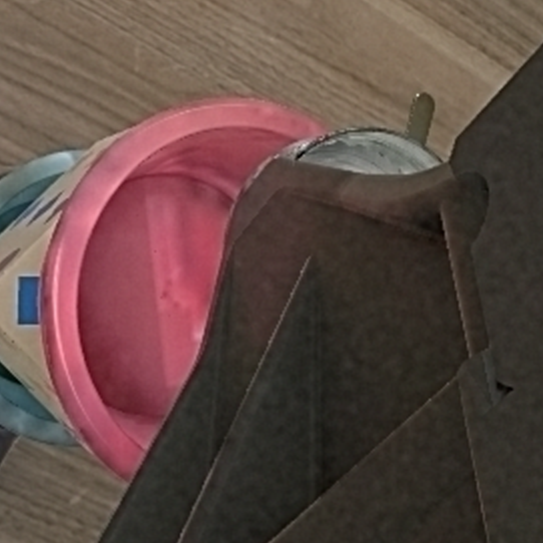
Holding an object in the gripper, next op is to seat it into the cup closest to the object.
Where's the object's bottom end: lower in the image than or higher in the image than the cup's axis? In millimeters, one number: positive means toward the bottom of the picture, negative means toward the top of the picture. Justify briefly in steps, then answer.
Leading end at (328, 255), cup at (246, 297)
Gap along the axis ≈ 24.9 mm
Pushed straight in, it lands at (262, 257)
Its miss has a component of 39.6 px toward the top of the picture
Scale that way ≈ 5.81 px/mm
Offset = 39.6 / 5.81 = 6.8 mm
=> -6.8
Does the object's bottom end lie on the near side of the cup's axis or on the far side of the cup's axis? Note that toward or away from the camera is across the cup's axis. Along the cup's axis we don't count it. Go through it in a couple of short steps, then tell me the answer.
Leading end at (328, 255), cup at (246, 297)
Gap along the axis ≈ 24.9 mm
Pushed straight in, it lands at (262, 257)
Its miss has a component of 15.9 px to the far side
Scale that way ≈ 5.18 px/mm
Offset = 15.9 / 5.18 = 3.1 mm
=> Far side
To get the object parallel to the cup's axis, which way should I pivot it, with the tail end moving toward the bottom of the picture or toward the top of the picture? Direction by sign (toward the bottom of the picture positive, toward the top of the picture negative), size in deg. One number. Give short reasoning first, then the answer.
Leading end at (328, 255)
10 mm back along its center line: (359, 257)
If it were straight, that would be at (360, 254)
The difference has a component of 2.3 px toward the bottom of the picture
At about 6.9 px/mm, that's 2.3 / 6.9 = 0.3 mm
Its tail end leans asin(0.3 / 10) = 2° that way, so its leading end points toward the top of the picture
=> -2
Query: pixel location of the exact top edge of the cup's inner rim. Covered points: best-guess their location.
(249, 126)
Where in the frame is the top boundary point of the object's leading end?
(330, 138)
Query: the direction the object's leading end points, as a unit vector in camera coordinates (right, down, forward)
[-0.41, 0.16, 0.90]
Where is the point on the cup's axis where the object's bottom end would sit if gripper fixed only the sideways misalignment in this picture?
(310, 300)
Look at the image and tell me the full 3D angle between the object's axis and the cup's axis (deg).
2
